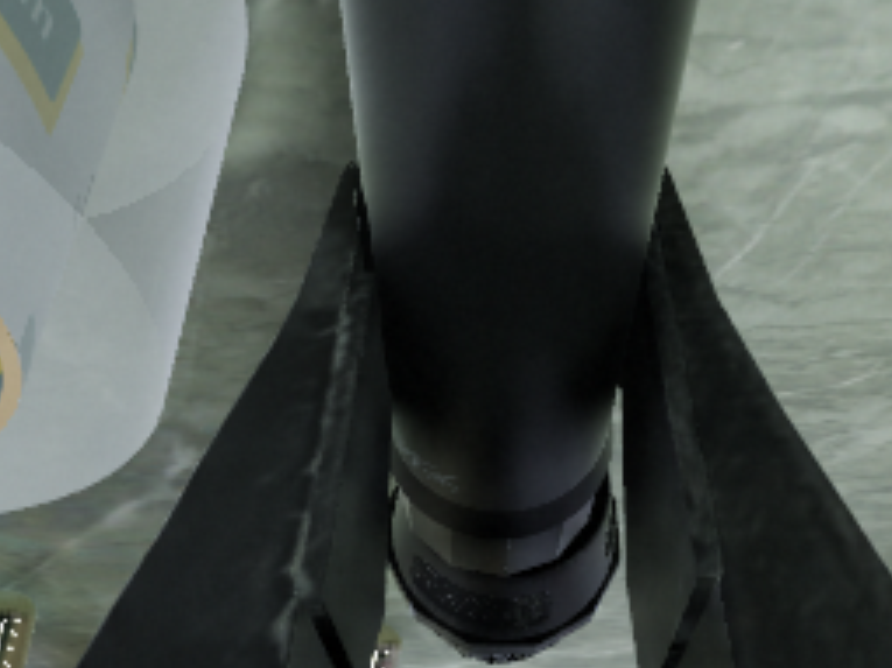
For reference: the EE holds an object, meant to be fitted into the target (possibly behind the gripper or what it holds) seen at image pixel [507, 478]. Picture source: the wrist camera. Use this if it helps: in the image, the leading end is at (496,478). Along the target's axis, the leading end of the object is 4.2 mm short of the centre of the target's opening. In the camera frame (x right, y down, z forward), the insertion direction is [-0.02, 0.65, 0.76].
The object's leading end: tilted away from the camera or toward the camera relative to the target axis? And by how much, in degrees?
Away, 1.9 deg
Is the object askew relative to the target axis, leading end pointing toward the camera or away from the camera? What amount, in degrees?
Away, 1.9 deg
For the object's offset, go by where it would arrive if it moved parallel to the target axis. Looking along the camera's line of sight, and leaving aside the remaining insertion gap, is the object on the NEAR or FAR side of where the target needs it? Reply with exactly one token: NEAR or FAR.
NEAR
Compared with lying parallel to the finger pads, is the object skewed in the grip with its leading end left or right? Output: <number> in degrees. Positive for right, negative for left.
-0.4
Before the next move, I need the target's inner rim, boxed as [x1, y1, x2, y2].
[405, 391, 607, 577]
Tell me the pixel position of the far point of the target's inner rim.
(513,390)
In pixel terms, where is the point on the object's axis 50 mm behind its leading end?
(502,338)
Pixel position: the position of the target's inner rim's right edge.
(609,486)
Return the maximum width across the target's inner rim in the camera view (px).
204 px
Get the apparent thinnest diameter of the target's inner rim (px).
186 px
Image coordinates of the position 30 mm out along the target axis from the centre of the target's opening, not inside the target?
(513,399)
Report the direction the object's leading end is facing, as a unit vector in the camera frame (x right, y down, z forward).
[-0.01, 0.62, 0.78]
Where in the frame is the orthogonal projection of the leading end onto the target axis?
(508,468)
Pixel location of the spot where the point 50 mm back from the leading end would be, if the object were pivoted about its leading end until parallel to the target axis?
(505,329)
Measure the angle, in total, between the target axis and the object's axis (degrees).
1.9 deg
